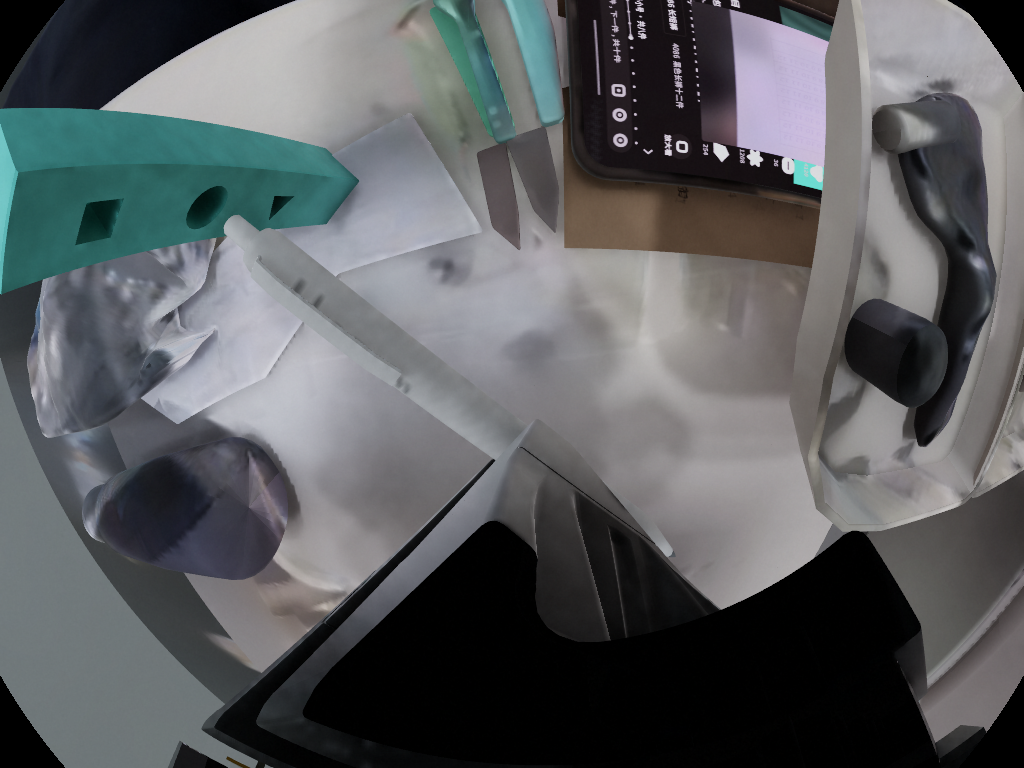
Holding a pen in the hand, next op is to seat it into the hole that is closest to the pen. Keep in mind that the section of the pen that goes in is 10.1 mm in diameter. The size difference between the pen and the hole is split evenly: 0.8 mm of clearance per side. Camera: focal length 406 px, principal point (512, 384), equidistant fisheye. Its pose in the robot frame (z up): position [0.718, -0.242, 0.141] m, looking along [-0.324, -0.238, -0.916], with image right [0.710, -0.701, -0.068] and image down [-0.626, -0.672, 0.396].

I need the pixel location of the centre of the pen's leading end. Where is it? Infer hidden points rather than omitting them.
(230, 223)
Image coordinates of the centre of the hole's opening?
(207, 207)
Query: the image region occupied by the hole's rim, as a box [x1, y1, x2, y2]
[186, 186, 227, 229]
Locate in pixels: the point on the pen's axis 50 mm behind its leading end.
(407, 363)
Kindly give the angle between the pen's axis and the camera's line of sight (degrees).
61 degrees
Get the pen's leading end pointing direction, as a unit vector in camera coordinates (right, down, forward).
[-0.76, -0.59, -0.28]
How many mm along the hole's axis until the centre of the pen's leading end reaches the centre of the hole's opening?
8.1 mm
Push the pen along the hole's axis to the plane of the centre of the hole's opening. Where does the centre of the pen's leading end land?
(210, 201)
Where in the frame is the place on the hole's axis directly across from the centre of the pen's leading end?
(226, 229)
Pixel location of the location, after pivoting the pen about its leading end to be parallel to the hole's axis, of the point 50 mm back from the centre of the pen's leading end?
(391, 383)
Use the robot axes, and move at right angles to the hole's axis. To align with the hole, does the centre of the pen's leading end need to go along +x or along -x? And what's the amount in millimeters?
-x, 1.7 mm
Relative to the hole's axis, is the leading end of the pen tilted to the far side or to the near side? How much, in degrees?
Near side, 1 degree
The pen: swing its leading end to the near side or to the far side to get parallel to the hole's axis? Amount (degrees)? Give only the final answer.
Far side, 1 degree
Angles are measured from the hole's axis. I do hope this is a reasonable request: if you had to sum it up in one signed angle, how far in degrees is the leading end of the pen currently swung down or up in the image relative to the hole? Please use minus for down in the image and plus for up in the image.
-6°
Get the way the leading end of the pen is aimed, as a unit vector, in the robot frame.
[-0.08, 0.99, 0.07]
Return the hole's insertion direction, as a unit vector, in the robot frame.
[0.00, 1.00, 0.00]
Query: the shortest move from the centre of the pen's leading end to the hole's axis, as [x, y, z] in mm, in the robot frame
[-1.7, 0.0, 0.2]
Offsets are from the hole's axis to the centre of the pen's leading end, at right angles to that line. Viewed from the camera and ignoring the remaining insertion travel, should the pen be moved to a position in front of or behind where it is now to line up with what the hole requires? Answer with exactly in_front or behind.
behind
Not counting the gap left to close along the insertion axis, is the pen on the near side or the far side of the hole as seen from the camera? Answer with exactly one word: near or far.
near
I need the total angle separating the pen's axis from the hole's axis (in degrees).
6 degrees
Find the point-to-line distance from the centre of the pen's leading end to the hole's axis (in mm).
1.7 mm
